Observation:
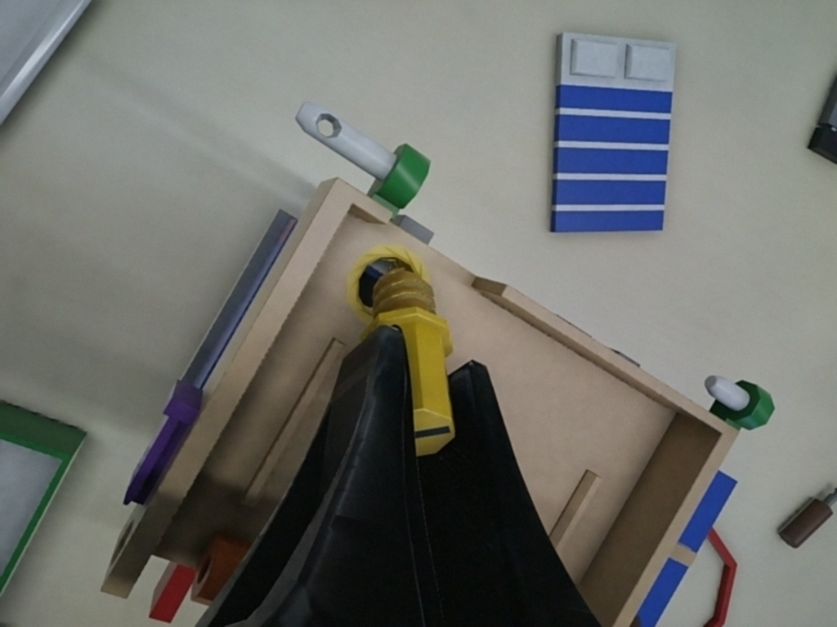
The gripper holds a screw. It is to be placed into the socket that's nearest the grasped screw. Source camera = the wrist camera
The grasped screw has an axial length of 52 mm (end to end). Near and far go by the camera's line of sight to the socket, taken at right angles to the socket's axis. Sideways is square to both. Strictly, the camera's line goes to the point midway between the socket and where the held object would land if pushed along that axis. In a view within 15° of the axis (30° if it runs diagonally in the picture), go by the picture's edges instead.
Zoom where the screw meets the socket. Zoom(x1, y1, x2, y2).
zoom(310, 220, 500, 410)
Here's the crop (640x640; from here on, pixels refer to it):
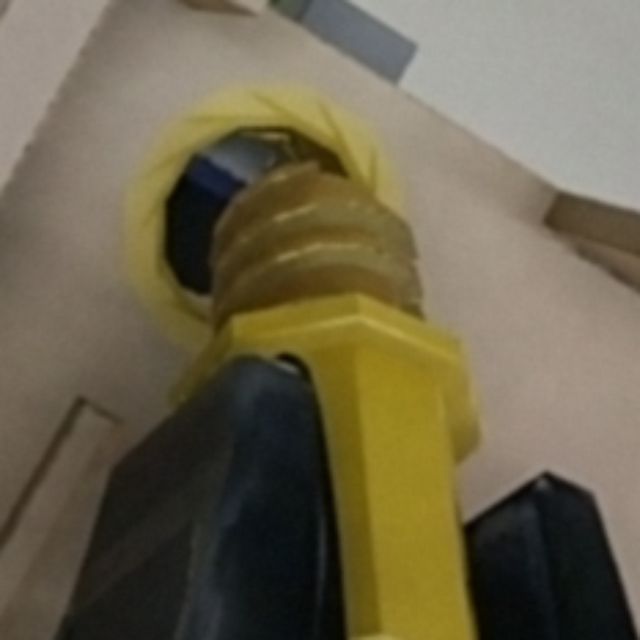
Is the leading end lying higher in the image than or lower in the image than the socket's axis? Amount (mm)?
1.8 mm higher
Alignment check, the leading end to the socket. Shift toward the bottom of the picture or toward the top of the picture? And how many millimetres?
1.8 mm down
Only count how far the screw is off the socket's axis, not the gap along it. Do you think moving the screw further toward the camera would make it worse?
No
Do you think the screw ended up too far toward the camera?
No
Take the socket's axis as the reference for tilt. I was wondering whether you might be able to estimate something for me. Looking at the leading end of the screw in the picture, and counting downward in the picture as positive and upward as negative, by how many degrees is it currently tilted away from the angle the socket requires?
-35°
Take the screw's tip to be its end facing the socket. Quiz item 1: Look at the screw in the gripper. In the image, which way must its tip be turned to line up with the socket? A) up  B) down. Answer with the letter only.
B
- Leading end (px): (311, 231)
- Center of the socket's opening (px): (266, 230)
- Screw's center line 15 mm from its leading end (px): (321, 350)
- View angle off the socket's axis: 17 deg
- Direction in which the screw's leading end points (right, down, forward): [-0.07, -0.70, 0.71]
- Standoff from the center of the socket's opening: 9.9 mm
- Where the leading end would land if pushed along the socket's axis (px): (282, 217)
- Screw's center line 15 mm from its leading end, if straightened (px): (362, 254)
